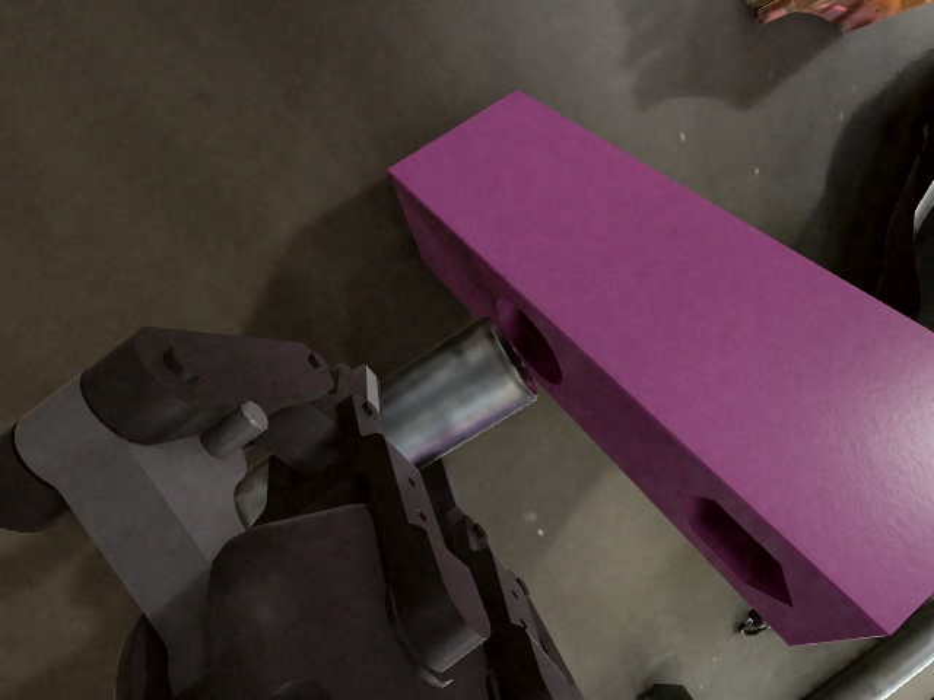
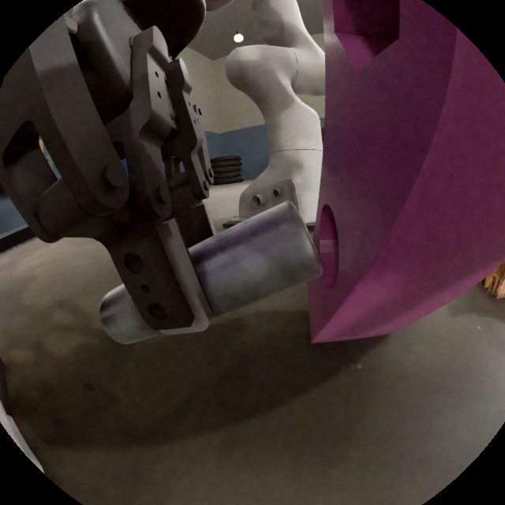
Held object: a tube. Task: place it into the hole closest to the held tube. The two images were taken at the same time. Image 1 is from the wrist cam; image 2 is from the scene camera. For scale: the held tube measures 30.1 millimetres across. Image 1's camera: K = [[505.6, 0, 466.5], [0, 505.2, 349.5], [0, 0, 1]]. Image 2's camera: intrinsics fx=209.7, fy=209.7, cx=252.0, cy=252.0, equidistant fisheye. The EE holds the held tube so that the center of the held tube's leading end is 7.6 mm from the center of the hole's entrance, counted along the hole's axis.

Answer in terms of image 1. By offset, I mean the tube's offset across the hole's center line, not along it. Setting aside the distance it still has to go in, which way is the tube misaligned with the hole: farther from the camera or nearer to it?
Nearer

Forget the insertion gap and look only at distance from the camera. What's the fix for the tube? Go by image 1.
Move it away from the camera.

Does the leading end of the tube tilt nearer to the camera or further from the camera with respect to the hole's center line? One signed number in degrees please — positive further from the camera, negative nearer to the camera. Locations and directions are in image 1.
-21

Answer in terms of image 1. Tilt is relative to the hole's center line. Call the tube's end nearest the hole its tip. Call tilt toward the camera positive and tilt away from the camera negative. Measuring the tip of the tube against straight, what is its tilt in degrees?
+21°
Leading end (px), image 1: [512, 355]
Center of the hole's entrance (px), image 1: [528, 342]
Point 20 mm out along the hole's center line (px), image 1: [477, 379]
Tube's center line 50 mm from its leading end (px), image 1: [381, 437]
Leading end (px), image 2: [307, 237]
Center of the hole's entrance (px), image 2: [327, 247]
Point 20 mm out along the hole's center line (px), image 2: [274, 250]
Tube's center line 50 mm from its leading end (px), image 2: [193, 286]
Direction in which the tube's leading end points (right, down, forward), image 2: [0.90, -0.40, -0.18]
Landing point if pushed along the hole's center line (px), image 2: [326, 236]
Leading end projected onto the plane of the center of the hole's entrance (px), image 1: [532, 341]

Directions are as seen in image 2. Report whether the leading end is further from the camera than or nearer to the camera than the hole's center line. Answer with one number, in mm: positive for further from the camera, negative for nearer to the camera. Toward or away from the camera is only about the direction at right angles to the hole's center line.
-0.1

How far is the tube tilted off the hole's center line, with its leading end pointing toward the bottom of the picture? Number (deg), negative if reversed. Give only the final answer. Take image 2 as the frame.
-21

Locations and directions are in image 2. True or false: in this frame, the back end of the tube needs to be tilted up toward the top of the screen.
True
